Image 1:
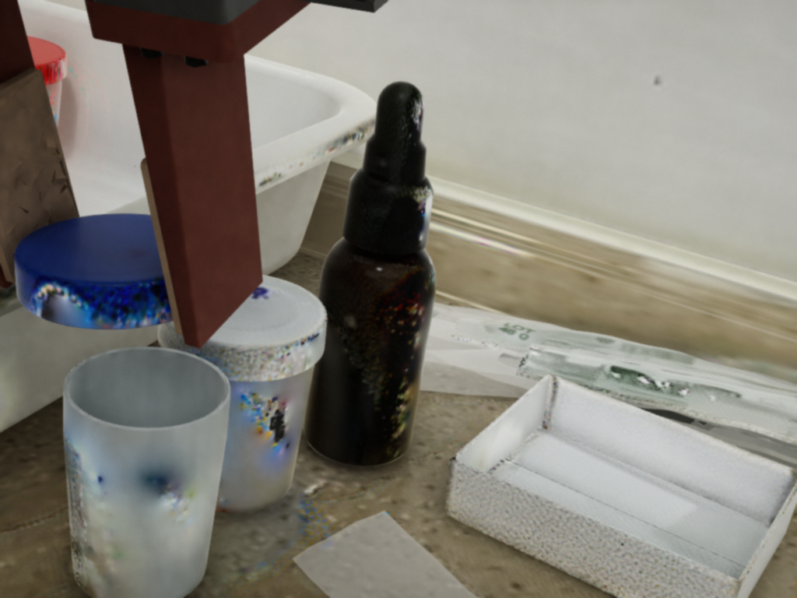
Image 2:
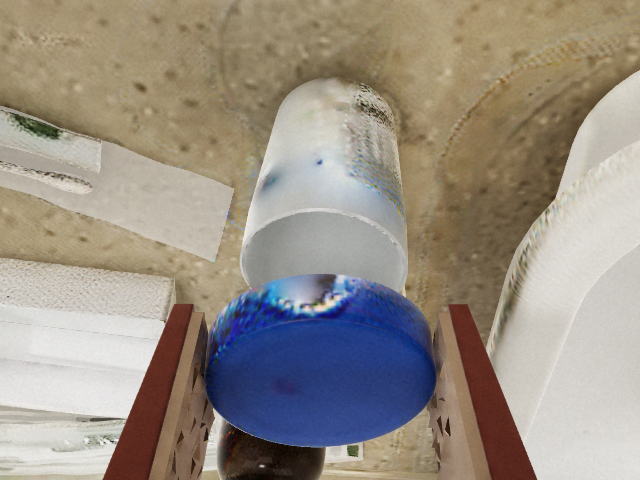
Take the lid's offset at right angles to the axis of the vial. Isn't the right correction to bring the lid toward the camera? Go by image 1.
No

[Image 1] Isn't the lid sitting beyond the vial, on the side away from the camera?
No

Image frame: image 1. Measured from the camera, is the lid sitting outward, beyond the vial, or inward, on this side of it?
Inward

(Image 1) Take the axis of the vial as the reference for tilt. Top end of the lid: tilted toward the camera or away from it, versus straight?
Away

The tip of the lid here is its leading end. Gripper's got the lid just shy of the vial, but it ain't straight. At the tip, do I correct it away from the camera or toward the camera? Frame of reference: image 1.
Away

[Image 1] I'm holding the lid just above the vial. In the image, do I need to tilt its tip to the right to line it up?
No

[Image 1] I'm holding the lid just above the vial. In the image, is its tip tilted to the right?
Yes

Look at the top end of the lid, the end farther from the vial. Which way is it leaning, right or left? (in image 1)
Left

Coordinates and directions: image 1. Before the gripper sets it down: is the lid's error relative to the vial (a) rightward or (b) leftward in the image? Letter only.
b

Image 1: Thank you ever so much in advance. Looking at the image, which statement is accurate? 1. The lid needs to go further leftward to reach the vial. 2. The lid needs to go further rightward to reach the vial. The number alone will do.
2
